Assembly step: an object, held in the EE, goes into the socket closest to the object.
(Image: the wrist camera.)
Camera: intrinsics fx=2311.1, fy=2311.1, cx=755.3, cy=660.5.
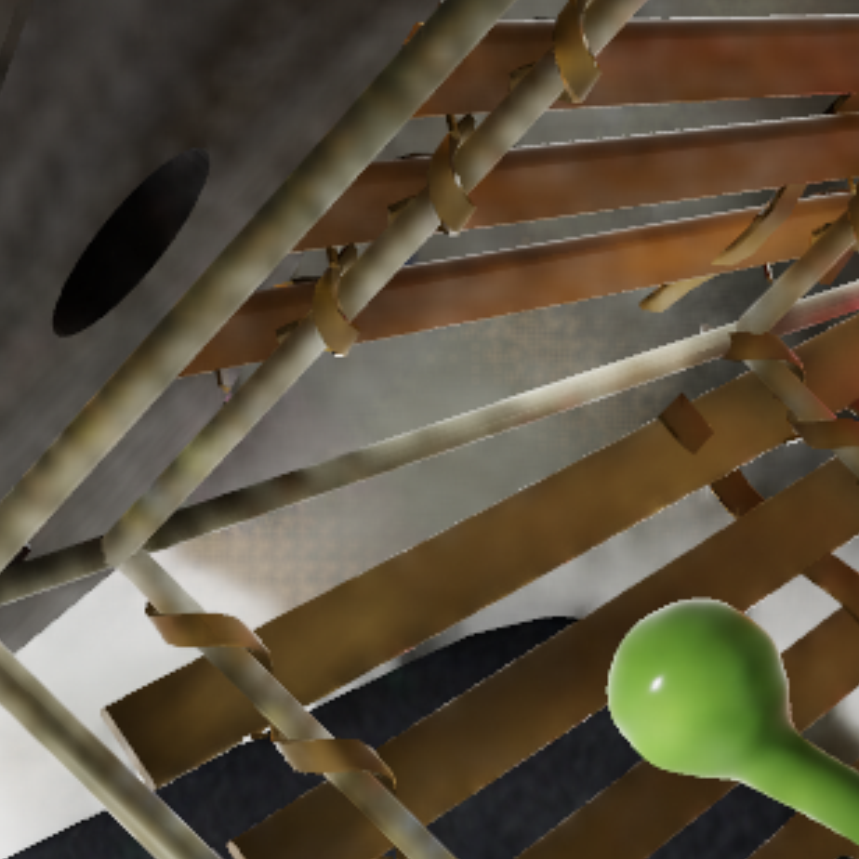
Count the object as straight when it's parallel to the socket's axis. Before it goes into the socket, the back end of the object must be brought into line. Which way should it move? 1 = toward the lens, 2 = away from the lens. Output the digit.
1

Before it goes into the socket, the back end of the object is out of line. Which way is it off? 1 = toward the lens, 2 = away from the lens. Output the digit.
2

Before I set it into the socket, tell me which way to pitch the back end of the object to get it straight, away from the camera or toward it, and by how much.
Toward the camera by 3°

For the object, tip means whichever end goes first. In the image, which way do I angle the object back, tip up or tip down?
Tip down

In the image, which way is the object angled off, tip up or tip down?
Tip up

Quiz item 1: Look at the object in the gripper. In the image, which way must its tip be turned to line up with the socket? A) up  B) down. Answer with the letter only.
B

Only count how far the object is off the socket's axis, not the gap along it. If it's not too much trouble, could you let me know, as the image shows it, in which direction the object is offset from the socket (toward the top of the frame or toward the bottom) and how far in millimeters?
Toward the top of the frame, 3 mm

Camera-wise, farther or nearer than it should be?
Nearer

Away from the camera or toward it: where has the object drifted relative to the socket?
Toward it

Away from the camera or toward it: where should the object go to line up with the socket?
Away from it
